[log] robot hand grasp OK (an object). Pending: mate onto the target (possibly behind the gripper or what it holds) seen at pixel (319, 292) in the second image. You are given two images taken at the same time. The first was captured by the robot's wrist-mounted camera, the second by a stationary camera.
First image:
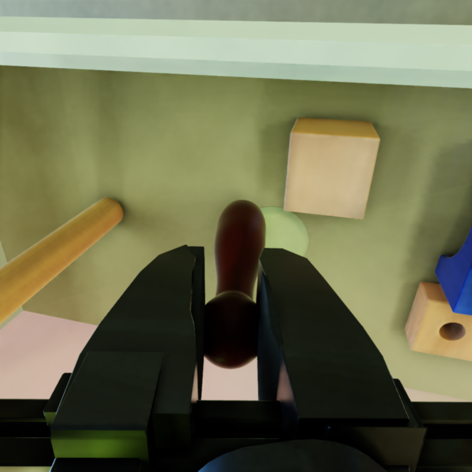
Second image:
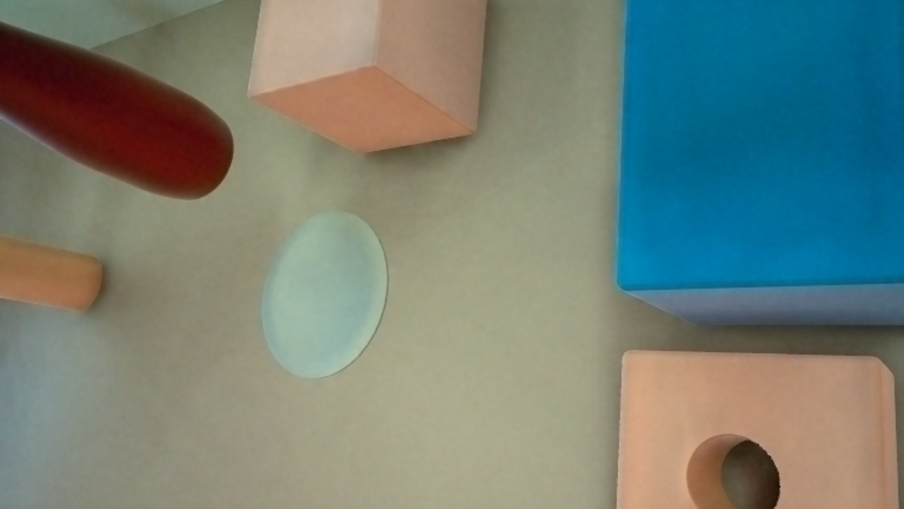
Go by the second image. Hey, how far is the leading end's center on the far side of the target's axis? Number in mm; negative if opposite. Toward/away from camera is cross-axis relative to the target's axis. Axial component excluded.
16.1

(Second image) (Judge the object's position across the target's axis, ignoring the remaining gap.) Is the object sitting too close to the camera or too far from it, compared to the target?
Too far

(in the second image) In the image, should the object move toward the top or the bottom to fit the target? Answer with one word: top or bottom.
bottom

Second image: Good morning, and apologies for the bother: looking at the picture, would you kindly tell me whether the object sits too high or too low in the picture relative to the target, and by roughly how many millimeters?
Too high, by 17.4 mm

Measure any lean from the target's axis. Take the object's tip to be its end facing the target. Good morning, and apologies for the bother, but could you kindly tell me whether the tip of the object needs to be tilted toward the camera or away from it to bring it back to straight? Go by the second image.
Toward
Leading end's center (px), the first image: (242, 218)
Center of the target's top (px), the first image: (273, 239)
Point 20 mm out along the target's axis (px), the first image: (266, 260)
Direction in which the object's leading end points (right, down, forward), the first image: [0.06, -0.49, 0.87]
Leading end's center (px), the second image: (200, 157)
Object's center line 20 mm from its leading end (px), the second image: (113, 118)
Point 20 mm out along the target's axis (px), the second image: (241, 272)
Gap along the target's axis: 25.0 mm
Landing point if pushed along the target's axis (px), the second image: (296, 195)
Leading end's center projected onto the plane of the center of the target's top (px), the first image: (253, 196)

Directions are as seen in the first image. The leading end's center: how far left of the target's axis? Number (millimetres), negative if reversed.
15.9

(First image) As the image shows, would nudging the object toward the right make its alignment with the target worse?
No
